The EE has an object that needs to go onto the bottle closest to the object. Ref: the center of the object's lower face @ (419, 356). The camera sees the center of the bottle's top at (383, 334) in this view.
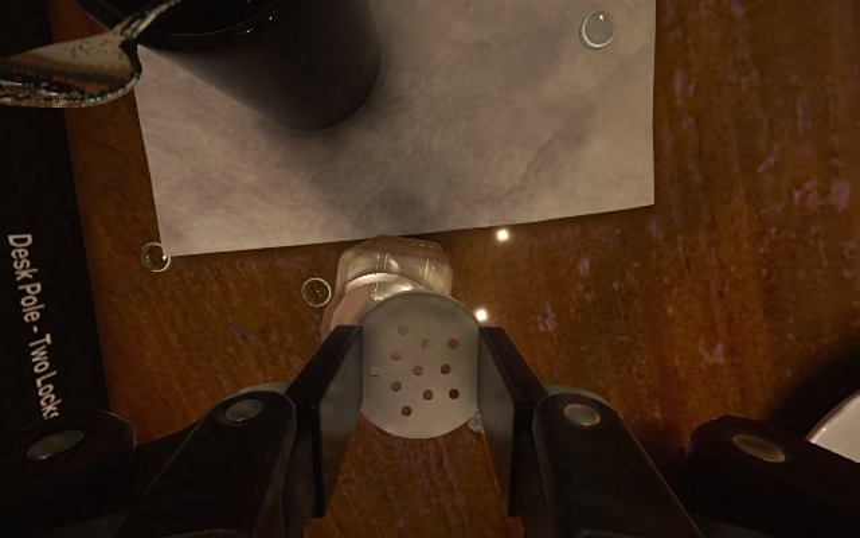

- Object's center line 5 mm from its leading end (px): (419, 362)
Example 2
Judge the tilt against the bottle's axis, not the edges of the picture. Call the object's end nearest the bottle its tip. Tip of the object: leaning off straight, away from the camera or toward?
Away
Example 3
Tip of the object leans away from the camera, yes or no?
Yes
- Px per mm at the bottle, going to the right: 3.3
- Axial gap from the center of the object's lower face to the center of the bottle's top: 2.9 mm
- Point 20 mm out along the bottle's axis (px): (373, 364)
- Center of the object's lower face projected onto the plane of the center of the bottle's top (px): (419, 352)
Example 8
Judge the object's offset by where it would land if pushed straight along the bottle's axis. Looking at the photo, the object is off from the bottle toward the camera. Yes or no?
No
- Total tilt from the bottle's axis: 7°
